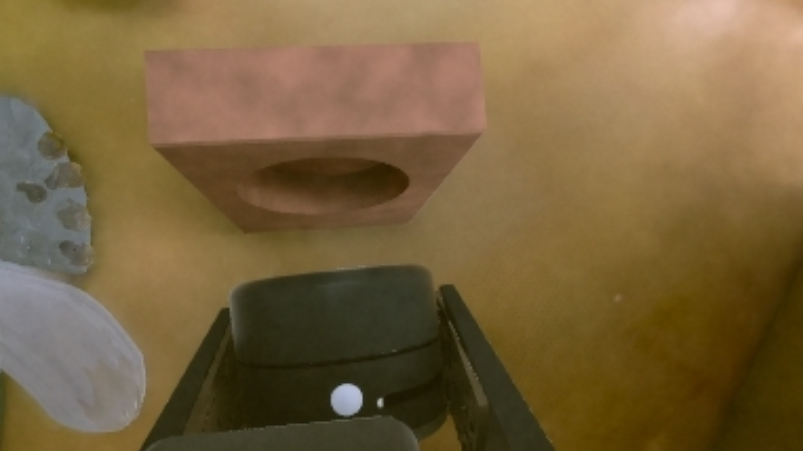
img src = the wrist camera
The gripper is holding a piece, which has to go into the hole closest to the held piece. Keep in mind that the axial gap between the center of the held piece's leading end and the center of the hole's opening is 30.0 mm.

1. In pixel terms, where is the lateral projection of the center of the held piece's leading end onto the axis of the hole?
x=331, y=280
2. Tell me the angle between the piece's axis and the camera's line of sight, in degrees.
88.0
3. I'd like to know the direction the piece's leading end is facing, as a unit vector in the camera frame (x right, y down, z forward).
[-0.11, -0.99, -0.03]
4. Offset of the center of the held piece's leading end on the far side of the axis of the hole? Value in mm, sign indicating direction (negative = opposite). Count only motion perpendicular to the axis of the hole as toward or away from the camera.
-20
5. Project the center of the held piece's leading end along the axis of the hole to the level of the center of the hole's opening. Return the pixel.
x=323, y=168
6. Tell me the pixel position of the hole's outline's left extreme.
x=239, y=196
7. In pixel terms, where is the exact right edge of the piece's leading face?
x=425, y=263
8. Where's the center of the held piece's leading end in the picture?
x=331, y=274
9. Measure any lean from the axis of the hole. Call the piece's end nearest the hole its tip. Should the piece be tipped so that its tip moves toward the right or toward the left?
Its tip should move toward the right.
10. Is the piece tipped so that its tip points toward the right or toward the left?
Its tip points toward the left.
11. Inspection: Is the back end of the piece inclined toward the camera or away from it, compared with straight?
The back end is inclined 4.2° away from the camera.
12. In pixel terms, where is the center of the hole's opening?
x=325, y=191
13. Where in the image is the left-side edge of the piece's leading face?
x=234, y=284
